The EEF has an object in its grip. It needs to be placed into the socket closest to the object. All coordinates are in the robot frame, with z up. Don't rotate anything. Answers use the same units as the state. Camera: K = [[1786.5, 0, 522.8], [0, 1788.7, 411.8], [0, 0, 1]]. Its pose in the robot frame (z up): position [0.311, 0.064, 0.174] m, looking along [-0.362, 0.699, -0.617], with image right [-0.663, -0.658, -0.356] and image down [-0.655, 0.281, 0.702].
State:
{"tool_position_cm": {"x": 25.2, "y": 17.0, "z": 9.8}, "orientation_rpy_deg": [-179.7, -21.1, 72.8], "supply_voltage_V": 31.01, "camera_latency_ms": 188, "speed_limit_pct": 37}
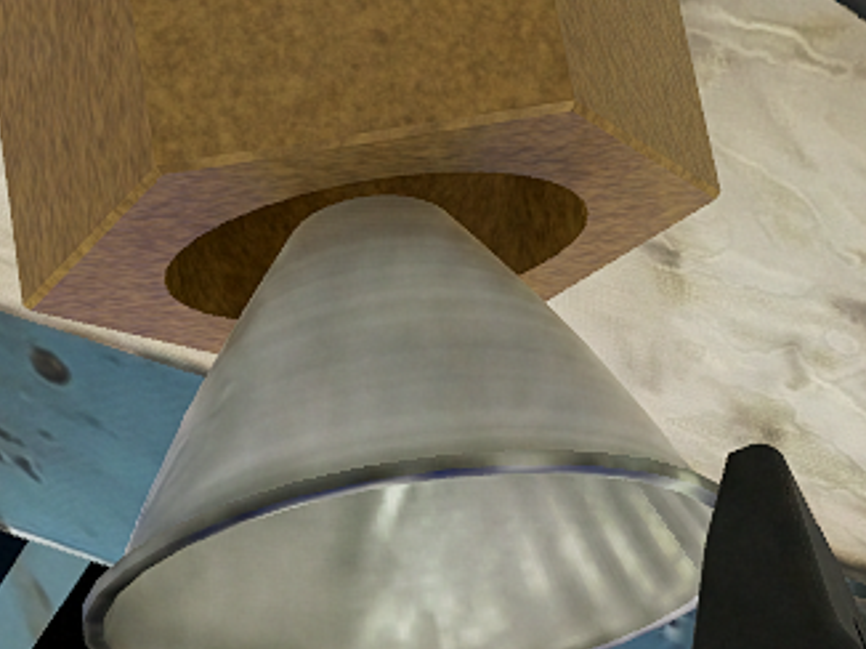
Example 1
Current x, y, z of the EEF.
{"x": 25.2, "y": 17.0, "z": 9.8}
